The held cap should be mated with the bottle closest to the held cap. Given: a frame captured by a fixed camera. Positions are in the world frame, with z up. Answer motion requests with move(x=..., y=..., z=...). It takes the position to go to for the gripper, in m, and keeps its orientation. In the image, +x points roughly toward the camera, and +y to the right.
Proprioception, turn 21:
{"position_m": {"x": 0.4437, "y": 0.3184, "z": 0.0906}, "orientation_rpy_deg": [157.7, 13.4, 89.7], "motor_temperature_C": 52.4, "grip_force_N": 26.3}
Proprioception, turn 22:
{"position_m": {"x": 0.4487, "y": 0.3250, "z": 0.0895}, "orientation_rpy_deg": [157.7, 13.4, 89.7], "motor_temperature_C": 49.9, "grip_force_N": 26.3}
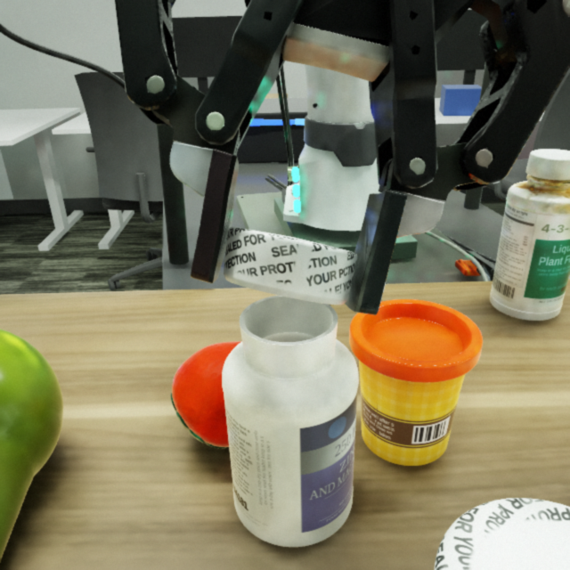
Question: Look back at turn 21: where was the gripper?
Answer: {"x": 0.4437, "y": 0.3184, "z": 0.0906}
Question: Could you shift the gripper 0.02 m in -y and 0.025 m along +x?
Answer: move(x=0.4737, y=0.3050, z=0.0895)
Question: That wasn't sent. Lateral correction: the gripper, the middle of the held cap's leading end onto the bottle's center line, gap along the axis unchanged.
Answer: move(x=0.4469, y=0.3257, z=0.0895)
